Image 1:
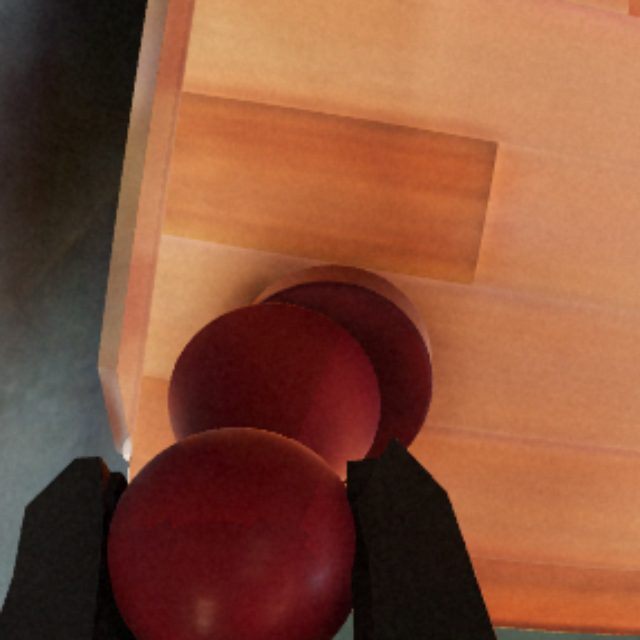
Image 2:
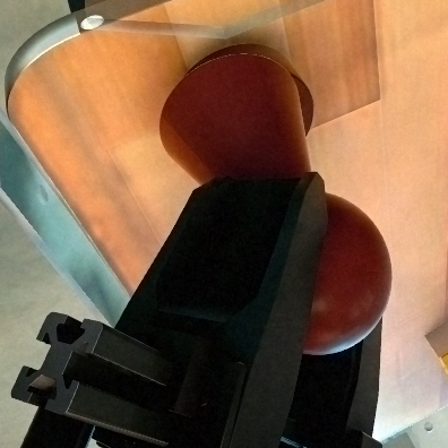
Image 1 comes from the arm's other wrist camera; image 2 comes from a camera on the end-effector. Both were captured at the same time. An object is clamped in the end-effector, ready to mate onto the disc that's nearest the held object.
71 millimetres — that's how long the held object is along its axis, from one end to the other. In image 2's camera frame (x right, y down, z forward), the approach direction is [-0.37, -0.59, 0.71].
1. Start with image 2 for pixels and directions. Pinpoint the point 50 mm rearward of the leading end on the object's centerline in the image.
(304, 253)

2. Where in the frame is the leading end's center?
(230, 114)

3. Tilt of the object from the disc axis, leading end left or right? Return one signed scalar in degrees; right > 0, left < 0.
0

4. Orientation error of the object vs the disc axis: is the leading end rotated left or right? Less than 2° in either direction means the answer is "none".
none

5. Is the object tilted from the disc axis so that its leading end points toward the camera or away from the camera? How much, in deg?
Away, 1°

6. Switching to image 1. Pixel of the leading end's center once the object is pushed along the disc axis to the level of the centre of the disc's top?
(273, 403)

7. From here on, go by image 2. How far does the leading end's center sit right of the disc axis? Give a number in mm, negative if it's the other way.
-3.0

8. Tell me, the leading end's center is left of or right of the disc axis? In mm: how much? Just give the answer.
Left, 3.0 mm

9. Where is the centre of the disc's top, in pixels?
(251, 130)

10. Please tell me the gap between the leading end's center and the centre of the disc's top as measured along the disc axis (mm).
0.5 mm

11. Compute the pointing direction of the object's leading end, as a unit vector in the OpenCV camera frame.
[-0.37, -0.59, 0.72]

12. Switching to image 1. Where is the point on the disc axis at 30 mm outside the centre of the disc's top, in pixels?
(324, 453)

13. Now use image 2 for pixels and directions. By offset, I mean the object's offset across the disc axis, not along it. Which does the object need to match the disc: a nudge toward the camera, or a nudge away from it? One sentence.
It needs a nudge away from the camera.

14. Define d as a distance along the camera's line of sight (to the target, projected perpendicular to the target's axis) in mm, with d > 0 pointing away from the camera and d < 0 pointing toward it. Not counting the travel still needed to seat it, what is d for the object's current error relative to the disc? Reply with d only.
-9.3

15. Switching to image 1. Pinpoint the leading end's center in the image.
(273, 404)

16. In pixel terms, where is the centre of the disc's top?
(325, 389)

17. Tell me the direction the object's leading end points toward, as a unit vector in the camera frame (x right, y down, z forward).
[0.15, -0.11, 0.98]

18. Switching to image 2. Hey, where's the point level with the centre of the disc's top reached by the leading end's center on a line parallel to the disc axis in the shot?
(229, 113)

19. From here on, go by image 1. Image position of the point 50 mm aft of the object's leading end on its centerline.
(242, 536)

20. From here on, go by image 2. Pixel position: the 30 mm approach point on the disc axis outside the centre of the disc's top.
(293, 203)
